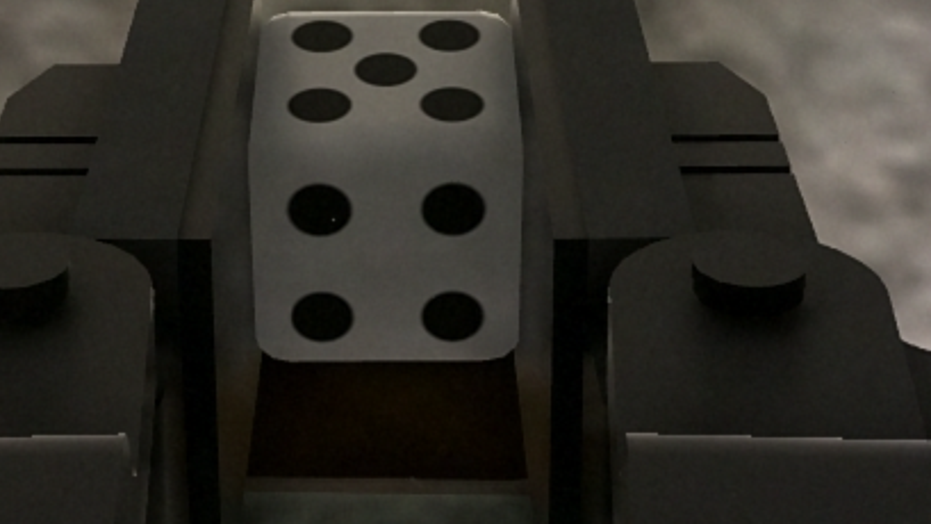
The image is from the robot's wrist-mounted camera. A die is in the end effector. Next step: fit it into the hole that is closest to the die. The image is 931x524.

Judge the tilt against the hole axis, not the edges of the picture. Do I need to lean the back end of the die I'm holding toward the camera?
No.

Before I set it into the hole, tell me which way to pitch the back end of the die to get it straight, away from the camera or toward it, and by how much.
Away from the camera by 15°

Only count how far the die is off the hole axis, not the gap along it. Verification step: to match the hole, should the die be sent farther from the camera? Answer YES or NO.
NO

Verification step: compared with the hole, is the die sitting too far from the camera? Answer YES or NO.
YES

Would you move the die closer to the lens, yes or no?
Yes

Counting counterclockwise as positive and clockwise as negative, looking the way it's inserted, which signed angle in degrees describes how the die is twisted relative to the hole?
2°

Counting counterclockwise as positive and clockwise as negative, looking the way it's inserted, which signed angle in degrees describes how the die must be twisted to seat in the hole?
-2°
